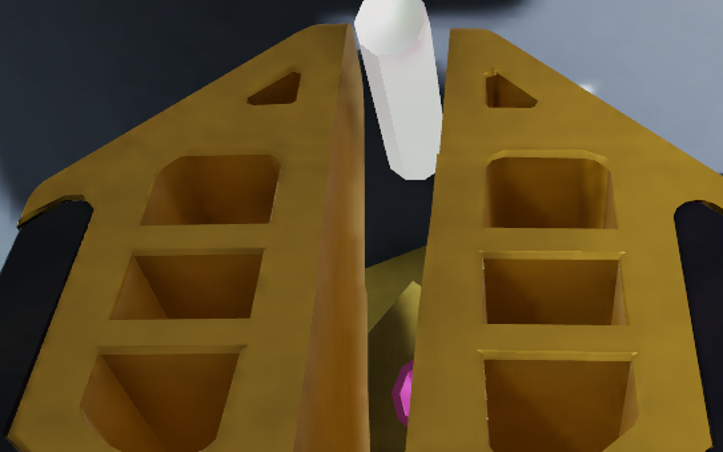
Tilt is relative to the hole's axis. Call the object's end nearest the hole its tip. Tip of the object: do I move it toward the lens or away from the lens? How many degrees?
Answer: Toward the lens, 6.6°
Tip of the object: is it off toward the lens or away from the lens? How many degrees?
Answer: Away from the lens, 6.6°
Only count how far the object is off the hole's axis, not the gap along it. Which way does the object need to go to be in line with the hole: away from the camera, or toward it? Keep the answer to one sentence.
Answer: It needs to go toward the camera.
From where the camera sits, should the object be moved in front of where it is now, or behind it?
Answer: in front
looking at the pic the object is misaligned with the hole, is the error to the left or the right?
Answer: to the right
